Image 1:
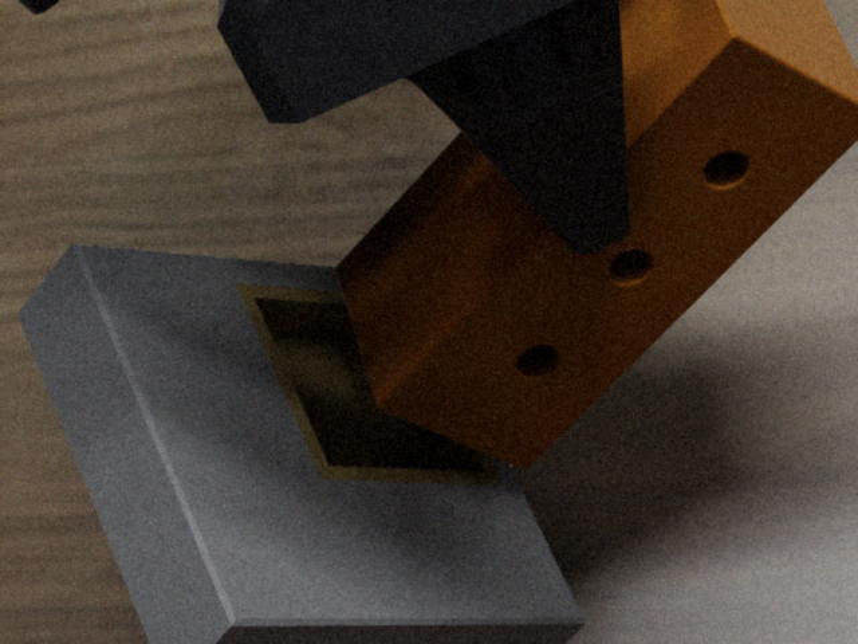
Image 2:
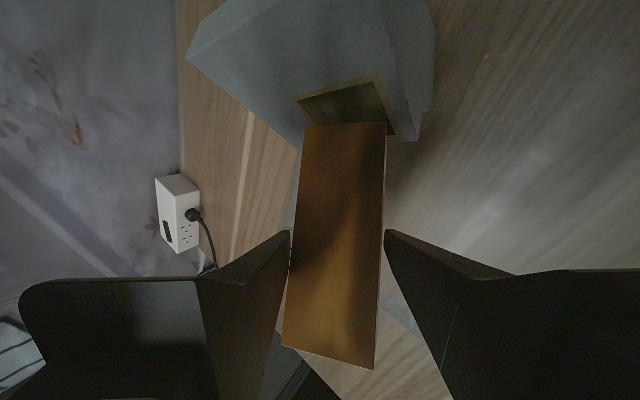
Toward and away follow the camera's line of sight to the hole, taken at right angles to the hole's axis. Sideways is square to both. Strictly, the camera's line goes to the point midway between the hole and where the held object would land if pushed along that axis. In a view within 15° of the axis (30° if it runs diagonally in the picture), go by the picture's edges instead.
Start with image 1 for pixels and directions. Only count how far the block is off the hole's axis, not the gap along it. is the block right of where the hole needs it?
yes

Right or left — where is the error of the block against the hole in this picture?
Right

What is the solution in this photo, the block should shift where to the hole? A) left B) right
A

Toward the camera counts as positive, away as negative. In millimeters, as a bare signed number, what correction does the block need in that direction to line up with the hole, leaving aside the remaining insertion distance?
6.8

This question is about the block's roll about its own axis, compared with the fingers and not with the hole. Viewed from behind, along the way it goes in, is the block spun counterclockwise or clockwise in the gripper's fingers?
counterclockwise

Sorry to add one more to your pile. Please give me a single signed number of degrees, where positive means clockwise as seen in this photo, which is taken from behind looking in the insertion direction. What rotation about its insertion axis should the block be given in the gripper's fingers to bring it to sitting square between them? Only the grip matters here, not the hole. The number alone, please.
19

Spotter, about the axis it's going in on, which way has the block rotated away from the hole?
Clockwise

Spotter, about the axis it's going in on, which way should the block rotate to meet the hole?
Counterclockwise

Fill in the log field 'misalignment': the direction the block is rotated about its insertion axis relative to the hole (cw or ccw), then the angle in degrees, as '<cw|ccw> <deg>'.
cw 15

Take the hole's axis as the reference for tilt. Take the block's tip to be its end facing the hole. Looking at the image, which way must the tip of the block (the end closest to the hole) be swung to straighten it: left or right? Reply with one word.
right

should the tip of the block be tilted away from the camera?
yes

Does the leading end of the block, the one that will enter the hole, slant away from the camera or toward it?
toward
